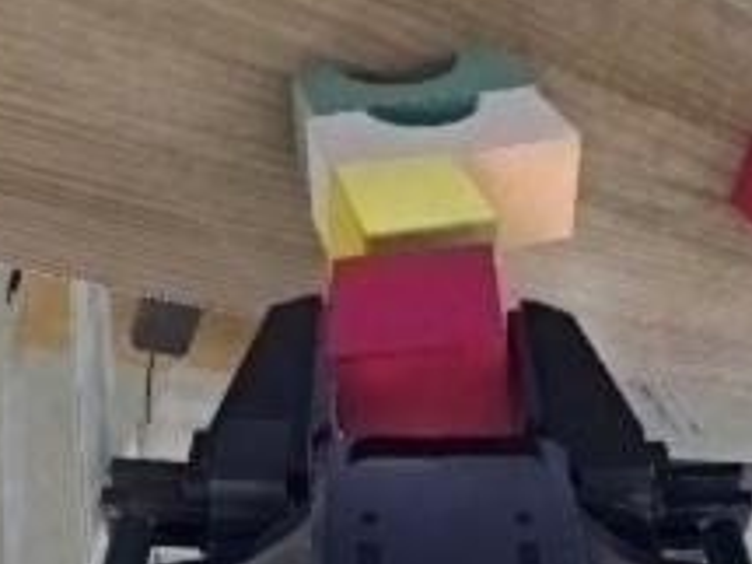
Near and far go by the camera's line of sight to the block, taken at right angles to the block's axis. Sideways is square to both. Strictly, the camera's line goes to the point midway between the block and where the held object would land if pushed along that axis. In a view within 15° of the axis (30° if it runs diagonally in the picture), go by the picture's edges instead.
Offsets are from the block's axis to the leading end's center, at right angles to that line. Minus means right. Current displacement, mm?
3.7 mm
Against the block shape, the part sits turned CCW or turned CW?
CCW
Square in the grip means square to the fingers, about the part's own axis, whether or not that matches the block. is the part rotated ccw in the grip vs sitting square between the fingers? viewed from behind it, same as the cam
yes
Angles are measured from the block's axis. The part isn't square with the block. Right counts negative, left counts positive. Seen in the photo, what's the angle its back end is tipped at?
16°
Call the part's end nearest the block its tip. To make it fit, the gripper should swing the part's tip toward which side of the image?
Left
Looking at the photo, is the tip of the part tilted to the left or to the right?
To the right.
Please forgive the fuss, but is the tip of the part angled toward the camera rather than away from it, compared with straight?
No
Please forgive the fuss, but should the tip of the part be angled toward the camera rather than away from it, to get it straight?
Yes
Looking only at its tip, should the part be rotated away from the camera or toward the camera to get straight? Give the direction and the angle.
Toward the camera, 8°
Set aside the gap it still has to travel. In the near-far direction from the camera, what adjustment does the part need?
Move it farther from the camera.
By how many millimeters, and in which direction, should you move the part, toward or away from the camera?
2.7 mm away from the camera
